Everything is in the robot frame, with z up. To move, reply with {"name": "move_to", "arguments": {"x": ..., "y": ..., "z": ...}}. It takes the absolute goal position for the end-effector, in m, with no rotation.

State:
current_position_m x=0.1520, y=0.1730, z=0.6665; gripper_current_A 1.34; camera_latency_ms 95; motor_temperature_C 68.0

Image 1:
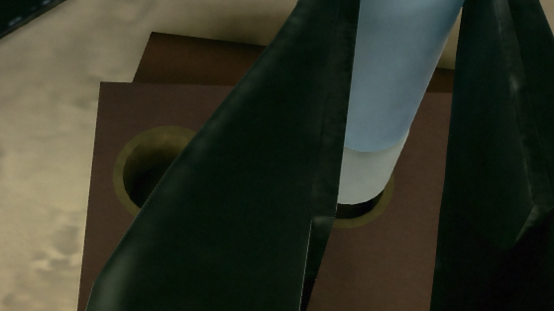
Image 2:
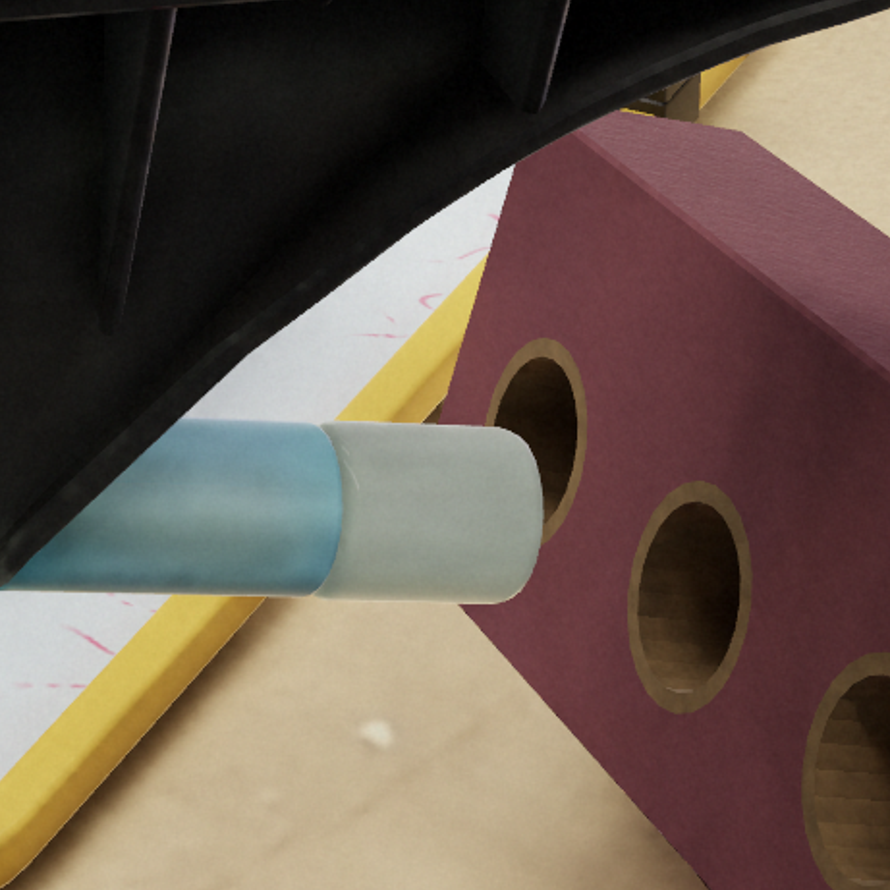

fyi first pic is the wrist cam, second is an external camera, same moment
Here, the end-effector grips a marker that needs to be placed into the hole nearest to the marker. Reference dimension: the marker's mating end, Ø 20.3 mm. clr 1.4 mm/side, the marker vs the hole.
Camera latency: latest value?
95 ms
